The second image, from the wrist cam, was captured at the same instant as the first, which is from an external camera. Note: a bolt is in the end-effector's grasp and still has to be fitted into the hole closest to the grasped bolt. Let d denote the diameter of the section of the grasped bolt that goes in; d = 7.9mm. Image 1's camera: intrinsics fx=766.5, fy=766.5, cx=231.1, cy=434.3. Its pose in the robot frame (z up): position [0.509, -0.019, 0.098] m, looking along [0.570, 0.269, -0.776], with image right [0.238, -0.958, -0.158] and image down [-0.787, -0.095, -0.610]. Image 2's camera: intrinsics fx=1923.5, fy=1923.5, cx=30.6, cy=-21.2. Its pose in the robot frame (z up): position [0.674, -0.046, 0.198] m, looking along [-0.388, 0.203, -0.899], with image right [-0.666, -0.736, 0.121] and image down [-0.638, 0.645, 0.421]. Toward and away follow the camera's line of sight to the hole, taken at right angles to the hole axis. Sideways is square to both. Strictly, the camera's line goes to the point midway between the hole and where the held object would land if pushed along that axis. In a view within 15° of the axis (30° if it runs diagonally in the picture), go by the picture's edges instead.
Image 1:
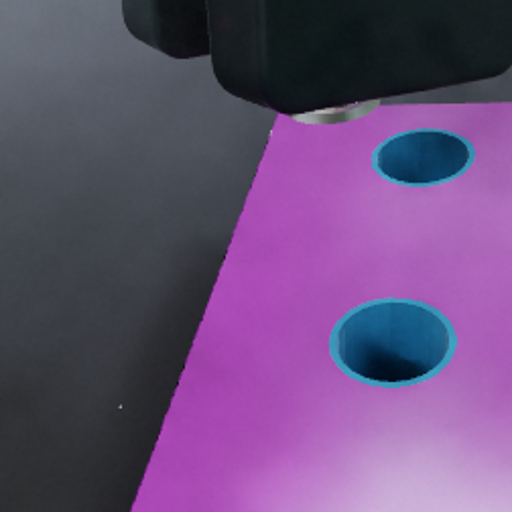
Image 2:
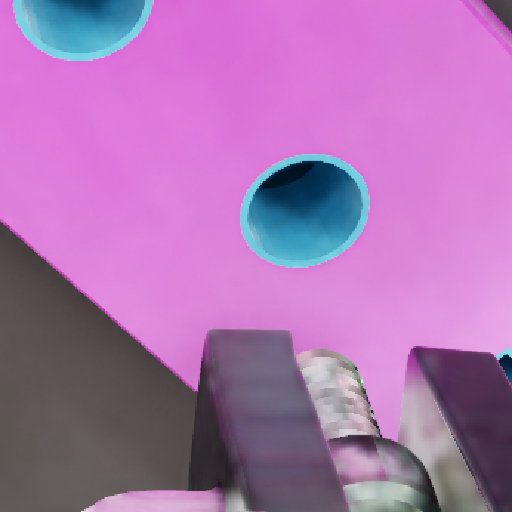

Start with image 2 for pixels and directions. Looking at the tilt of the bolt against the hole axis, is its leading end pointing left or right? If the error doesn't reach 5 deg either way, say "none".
none

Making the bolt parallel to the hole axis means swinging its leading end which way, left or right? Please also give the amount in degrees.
2.6 deg left

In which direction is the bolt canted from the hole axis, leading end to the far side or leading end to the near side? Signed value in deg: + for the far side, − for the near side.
5.7
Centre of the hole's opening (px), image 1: (391, 340)
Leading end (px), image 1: (332, 103)
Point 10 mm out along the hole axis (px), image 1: (392, 266)
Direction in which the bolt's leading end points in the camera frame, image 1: [0.14, 0.69, 0.71]
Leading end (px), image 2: (316, 388)
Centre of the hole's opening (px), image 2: (305, 211)
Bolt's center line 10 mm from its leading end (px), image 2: (338, 455)
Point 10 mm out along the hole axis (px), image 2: (331, 267)
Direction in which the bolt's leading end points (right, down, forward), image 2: [-0.04, -0.36, 0.93]
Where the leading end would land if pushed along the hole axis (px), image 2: (251, 231)
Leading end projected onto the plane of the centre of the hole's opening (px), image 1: (345, 323)

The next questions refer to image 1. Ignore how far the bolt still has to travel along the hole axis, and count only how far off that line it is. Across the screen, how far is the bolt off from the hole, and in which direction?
4.9 mm to the left

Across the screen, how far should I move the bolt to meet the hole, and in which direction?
4.9 mm to the right
